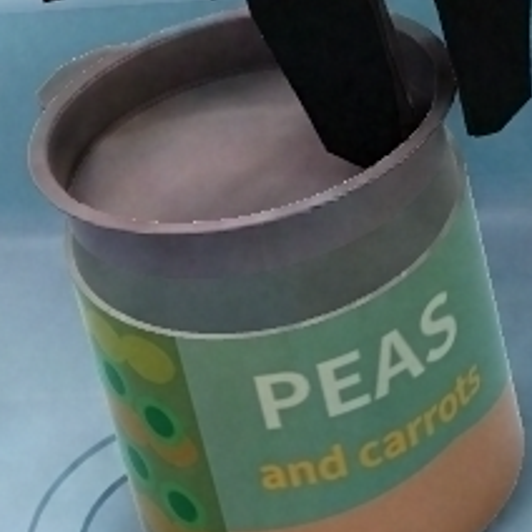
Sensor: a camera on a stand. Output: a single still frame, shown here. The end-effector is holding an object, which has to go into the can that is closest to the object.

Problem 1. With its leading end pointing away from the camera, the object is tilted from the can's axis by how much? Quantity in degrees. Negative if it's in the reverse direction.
-7
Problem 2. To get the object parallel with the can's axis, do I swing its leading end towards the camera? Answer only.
No
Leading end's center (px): (255, 171)
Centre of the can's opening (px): (264, 206)
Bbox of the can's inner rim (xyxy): [71, 85, 458, 333]
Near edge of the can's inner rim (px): (293, 325)
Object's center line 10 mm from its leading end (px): (241, 115)
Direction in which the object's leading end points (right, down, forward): [0.24, 0.81, 0.54]
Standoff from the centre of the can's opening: 7.6 mm
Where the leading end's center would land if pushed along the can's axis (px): (264, 210)
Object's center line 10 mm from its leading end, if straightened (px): (242, 119)
